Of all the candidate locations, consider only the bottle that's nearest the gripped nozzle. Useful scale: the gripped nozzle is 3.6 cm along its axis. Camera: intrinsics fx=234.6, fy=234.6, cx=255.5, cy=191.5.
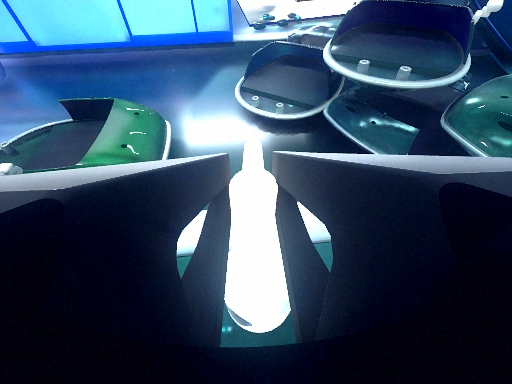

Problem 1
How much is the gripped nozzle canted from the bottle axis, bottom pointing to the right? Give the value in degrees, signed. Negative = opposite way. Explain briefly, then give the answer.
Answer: Bottom at (253, 216)
30 mm back along its center line: (250, 158)
If it were straight, that would be at (251, 159)
The difference has a component of 1.3 px to the left
At about 3.41 px/mm, that's 1.3 / 3.41 = 0.4 mm
Its upper end leans asin(0.4 / 30) = 1° that way, so its bottom points to the right
So: 1
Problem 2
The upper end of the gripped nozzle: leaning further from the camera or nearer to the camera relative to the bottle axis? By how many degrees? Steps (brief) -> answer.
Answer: If it were straight, the gripped nozzle would be seen about 33° from end-on
It's seen about 34° from end-on
Its upper end leans 34 - 33 = 1° further from the camera, so its bottom points nearer to the camera
So: 1° further
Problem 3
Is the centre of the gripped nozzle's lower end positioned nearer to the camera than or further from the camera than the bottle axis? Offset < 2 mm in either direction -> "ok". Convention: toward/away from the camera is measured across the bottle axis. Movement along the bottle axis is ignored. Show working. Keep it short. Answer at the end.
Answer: Bottom at (253, 216), bottle at (261, 253)
Gap along the axis ≈ 25.5 mm
Pushed straight on, it lands at (254, 246)
Its miss has a component of 7.2 px further from the camera
Scale that way ≈ 1.97 px/mm
Offset = 7.2 / 1.97 = 3.7 mm
So: further
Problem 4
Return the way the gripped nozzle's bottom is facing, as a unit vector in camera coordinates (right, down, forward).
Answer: [0.02, 0.64, 0.76]
